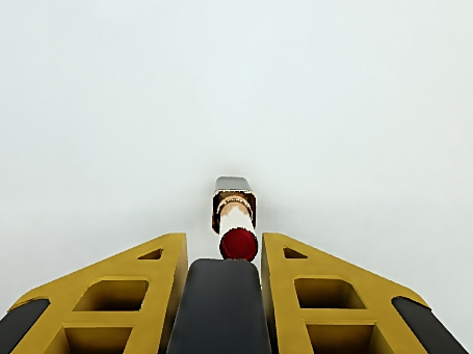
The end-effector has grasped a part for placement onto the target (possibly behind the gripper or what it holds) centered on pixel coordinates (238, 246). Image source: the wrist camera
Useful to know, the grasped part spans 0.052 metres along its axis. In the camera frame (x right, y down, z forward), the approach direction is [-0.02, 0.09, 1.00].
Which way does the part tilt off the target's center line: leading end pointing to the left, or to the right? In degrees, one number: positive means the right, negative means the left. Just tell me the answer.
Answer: 1
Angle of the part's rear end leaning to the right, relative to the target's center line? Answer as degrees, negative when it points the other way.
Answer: -1
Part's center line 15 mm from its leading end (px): (220,339)
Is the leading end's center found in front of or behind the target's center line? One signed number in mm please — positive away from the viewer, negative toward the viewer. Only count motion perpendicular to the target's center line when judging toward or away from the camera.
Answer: 7.1
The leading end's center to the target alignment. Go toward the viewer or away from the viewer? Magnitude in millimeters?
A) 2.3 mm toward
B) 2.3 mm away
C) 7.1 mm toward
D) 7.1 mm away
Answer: C
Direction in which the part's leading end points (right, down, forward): [0.00, 0.02, 1.00]
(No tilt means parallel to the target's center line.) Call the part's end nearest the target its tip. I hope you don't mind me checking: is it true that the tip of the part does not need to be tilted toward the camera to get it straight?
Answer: Yes
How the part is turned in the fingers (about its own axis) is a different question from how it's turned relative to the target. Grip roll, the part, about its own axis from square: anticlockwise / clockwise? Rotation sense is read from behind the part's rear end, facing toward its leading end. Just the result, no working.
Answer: Clockwise
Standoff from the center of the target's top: 8.6 mm
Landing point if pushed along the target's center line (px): (222,279)
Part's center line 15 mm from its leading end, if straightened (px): (222,332)
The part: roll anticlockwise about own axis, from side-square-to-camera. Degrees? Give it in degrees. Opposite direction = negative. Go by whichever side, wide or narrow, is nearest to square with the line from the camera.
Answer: 0
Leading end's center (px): (222,294)
